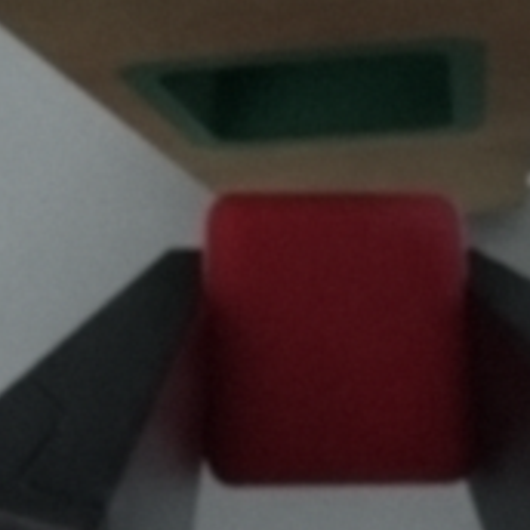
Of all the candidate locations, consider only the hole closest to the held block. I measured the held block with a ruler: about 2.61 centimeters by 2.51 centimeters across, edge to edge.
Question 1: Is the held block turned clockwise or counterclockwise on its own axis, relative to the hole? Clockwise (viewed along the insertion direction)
clockwise

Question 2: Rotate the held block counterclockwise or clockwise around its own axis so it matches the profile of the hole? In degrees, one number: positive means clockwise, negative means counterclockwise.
-16

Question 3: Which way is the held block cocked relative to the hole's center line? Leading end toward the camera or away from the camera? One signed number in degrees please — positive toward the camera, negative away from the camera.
+5

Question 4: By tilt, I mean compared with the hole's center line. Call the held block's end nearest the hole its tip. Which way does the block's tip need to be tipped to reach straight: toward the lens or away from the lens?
Away from the lens, by 5°.

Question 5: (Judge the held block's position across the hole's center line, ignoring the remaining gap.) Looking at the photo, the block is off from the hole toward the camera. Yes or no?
No

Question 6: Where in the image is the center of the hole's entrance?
[317, 103]

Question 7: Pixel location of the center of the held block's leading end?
[320, 202]

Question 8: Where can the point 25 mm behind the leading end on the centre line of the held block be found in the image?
[326, 453]

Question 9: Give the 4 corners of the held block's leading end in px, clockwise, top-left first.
[210, 188], [463, 189], [406, 212], [203, 212]

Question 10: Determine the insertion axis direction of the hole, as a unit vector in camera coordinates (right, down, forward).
[-0.02, -0.93, 0.36]

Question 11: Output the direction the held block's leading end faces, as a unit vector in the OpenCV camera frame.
[0.00, -0.96, 0.27]

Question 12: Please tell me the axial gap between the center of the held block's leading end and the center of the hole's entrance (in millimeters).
10 mm

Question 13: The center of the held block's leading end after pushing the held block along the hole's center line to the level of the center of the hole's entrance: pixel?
[316, 111]
